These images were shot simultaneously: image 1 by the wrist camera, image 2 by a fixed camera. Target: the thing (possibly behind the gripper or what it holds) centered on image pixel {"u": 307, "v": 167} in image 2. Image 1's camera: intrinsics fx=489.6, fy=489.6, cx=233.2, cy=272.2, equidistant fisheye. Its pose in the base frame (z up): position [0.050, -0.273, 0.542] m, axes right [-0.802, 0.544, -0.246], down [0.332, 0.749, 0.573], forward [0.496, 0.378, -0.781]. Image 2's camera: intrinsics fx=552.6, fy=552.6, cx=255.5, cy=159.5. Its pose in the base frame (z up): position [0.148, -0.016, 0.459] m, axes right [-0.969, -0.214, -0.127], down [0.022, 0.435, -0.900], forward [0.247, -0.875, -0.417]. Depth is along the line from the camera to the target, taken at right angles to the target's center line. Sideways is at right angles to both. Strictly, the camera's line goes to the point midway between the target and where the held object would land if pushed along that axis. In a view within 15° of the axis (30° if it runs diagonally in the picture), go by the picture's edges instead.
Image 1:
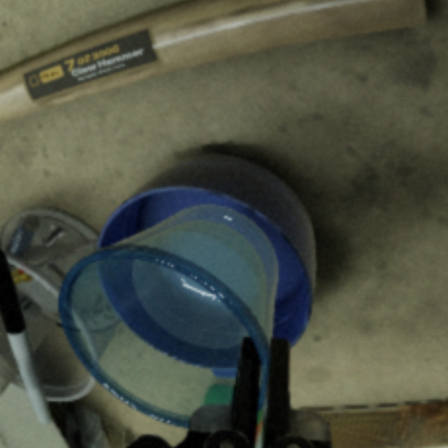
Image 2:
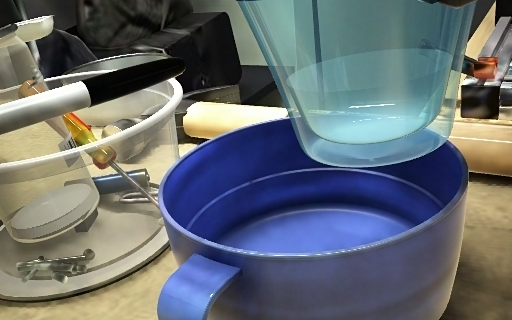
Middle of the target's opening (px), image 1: (198, 290)
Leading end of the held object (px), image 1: (220, 257)
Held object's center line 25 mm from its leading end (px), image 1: (197, 291)
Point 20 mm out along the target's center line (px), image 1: (184, 317)
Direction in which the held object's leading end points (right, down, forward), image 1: [0.34, -0.55, 0.77]
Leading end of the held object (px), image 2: (374, 141)
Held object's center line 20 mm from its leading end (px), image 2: (368, 88)
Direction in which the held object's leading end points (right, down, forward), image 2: [0.18, 0.92, 0.34]
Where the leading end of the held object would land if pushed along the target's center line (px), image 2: (375, 151)
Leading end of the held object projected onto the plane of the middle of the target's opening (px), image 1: (222, 252)
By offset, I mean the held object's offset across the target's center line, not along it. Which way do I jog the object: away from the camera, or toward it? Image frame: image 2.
toward
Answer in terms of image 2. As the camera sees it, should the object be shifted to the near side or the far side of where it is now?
the near side
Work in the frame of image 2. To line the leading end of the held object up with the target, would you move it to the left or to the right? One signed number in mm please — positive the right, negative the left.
-24
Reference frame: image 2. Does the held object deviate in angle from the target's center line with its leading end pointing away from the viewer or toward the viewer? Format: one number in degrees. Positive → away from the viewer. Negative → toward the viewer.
-4.1
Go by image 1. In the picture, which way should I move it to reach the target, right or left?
left
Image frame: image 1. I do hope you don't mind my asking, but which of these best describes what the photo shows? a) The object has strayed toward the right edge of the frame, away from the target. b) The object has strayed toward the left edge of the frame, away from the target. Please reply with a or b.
a
